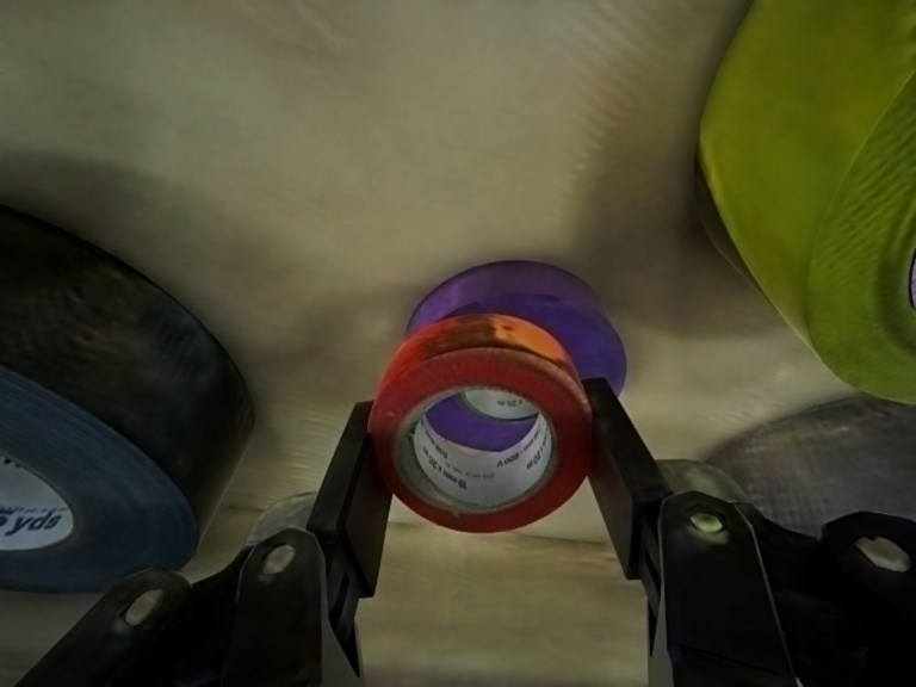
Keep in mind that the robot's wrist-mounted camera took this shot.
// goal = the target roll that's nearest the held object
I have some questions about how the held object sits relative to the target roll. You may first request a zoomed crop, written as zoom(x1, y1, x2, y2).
zoom(260, 70, 810, 620)
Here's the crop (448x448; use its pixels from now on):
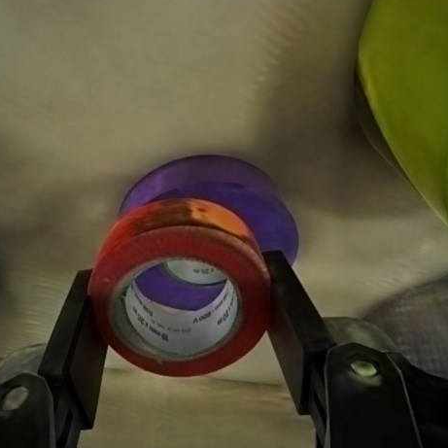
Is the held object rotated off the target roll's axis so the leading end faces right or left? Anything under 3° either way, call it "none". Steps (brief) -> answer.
Leading end at (180, 273)
10 mm back along its center line: (181, 293)
If it were straight, that would be at (181, 299)
The difference has a component of 0.5 px right
At about 3.44 px/mm, that's 0.5 / 3.44 = 0.1 mm
Its back end leans asin(0.1 / 10) = 1° that way, so its leading end points left
=> none
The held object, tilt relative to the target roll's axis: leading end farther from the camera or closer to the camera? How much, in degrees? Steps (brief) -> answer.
If it were straight, the held object would be seen about 49° from end-on
It's seen about 35° from end-on
Its back end leans 49 - 35 = 14° closer to the camera, so its leading end points farther from the camera
=> Farther, 14°
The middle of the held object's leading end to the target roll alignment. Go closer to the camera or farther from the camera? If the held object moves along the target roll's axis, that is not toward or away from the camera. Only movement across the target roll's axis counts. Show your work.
Leading end at (180, 273), target roll at (206, 258)
Gap along the axis ≈ 24.5 mm
Pushed straight on, it lands at (177, 223)
Its miss has a component of 37.8 px closer to the camera
Scale that way ≈ 1.88 px/mm
Offset = 37.8 / 1.88 = 20.1 mm
=> Farther
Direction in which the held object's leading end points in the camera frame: [0.02, -0.45, 0.89]
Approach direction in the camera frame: [0.00, -0.65, 0.76]
